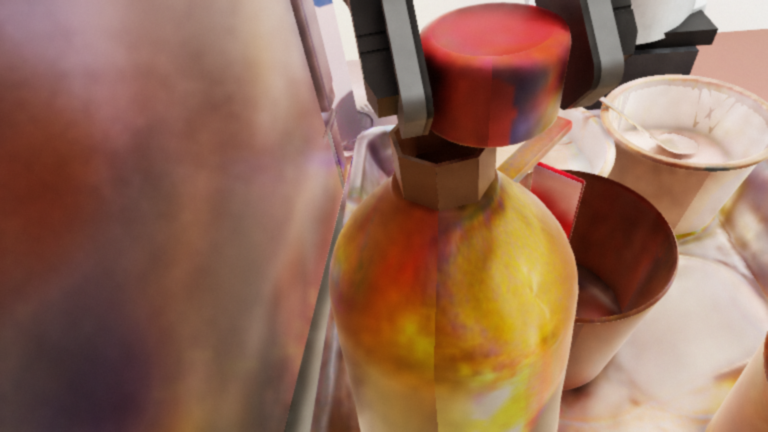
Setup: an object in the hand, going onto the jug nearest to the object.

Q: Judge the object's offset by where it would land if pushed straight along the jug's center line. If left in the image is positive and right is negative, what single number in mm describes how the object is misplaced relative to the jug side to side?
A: -12.6 mm
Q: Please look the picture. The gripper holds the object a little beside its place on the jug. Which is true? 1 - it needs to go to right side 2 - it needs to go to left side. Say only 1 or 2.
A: 2
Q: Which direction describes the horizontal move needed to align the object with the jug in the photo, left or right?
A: Left
